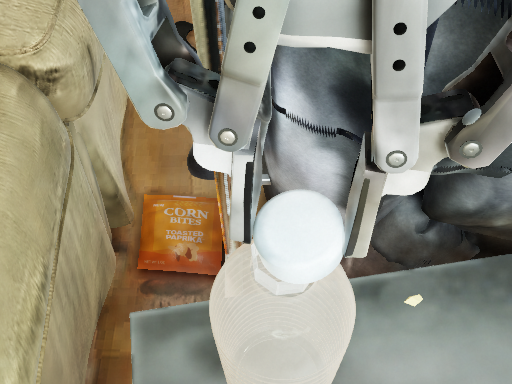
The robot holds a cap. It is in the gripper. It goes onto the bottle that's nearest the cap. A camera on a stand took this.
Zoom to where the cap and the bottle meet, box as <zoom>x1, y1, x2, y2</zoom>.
<zoom>190, 160, 360, 330</zoom>
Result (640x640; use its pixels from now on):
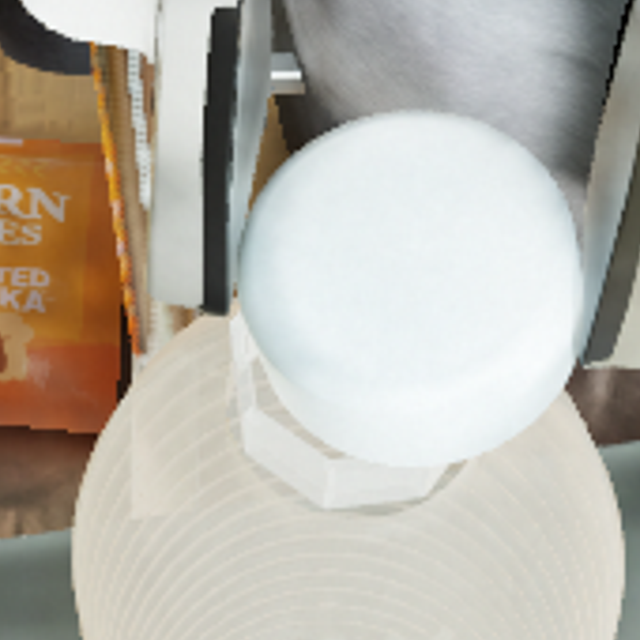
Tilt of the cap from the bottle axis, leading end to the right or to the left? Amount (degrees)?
right, 11°
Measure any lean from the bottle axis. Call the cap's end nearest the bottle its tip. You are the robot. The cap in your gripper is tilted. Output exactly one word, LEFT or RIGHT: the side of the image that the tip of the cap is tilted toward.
RIGHT
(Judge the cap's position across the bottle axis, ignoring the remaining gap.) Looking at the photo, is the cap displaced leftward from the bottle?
No
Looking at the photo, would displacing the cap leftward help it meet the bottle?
Yes
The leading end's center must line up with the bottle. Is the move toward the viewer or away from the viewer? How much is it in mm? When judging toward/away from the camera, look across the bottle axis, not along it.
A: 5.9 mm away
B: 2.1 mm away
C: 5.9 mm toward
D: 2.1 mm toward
D
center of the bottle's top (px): (358, 352)
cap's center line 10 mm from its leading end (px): (405, 264)
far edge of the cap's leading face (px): (435, 175)
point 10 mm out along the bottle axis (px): (362, 305)
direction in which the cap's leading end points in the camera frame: [0.20, 0.53, 0.82]
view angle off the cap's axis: 28°
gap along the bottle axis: 4.9 mm
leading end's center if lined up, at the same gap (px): (360, 329)
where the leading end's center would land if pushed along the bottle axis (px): (417, 339)
